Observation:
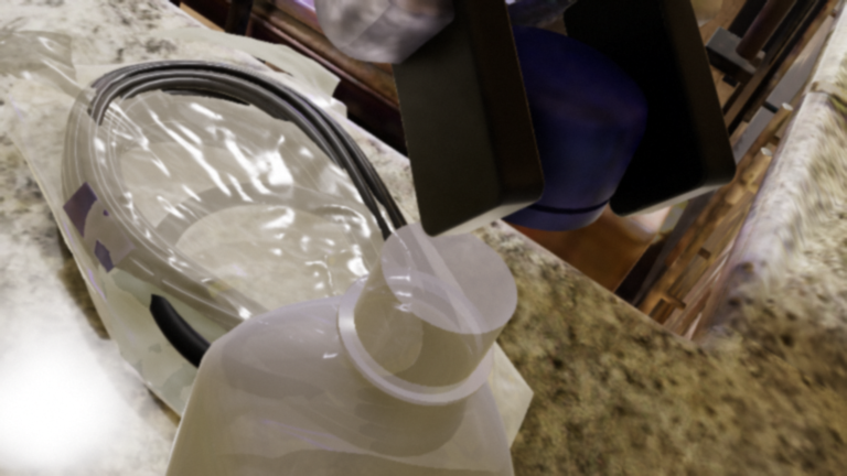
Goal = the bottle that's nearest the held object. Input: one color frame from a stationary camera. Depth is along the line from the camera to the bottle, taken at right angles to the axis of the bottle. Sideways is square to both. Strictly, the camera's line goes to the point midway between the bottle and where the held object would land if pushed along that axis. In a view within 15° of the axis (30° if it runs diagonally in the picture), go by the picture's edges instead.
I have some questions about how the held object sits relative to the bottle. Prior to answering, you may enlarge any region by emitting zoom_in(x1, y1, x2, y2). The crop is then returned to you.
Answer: zoom_in(230, 10, 690, 470)
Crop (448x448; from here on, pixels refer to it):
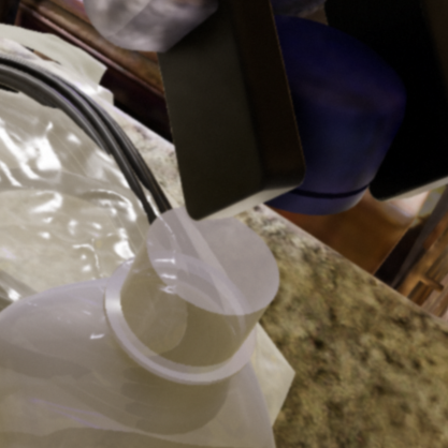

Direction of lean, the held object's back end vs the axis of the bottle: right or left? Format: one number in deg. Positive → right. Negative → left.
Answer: -5

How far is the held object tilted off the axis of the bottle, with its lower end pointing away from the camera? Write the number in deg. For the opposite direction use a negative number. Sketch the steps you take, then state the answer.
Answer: If it were straight, the held object would be seen about 55° from end-on
It's seen about 60° from end-on
Its back end leans 60 - 55 = 5° away from the camera, so its lower end points toward the camera
So: -5

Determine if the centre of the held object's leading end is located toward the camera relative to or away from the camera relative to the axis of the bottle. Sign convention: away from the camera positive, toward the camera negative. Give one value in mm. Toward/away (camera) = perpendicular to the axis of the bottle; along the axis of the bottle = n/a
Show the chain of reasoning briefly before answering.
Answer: Lower end at [278, 155], bottle at [214, 257]
Gap along the axis ≈ 25.3 mm
Pushed straight on, it lands at [223, 255]
Its miss has a component of 6.1 px away from the camera
Scale that way ≈ 3.66 px/mm
Offset = 6.1 / 3.66 = 1.7 mm
So: 1.7

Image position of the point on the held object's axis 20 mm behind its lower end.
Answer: [323, 51]

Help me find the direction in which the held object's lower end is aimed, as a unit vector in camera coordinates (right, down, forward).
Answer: [-0.28, 0.76, 0.59]

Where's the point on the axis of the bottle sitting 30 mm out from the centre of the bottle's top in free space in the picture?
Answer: [279, 136]
